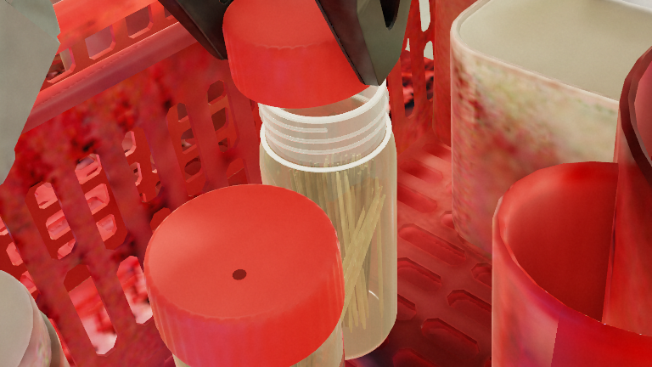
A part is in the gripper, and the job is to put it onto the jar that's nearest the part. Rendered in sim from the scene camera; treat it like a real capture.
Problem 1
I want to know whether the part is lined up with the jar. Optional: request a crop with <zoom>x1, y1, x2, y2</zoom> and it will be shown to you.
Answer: <zoom>190, 0, 450, 260</zoom>
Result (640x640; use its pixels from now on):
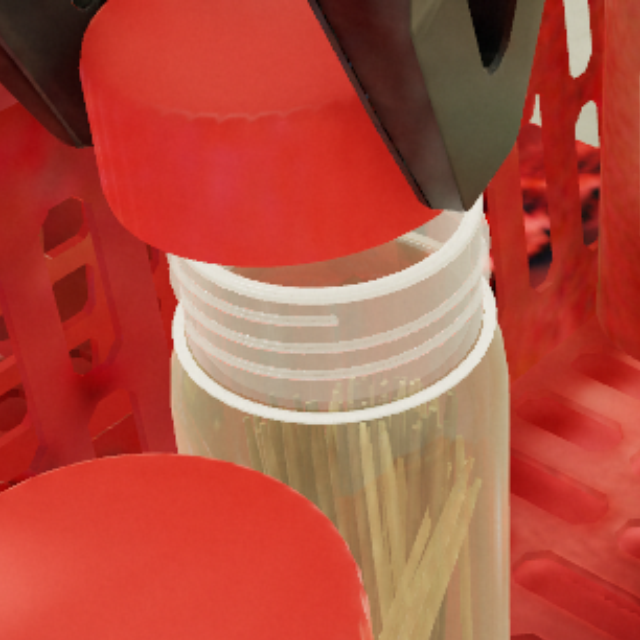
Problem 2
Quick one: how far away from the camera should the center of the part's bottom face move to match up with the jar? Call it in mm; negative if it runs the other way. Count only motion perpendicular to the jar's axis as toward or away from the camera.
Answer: -4
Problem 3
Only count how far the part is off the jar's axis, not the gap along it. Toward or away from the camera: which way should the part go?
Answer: Toward the camera
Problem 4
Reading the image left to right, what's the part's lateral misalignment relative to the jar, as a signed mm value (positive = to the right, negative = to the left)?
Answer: -3 mm
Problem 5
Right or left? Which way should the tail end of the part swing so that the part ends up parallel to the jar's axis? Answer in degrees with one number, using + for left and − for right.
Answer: -4
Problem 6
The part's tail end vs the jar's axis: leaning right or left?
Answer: left
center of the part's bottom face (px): [295, 152]
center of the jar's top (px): [324, 201]
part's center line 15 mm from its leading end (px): [275, 30]
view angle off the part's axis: 58°
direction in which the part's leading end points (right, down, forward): [0.12, 0.75, 0.65]
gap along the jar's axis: 4 mm
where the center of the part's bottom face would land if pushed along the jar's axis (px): [298, 183]
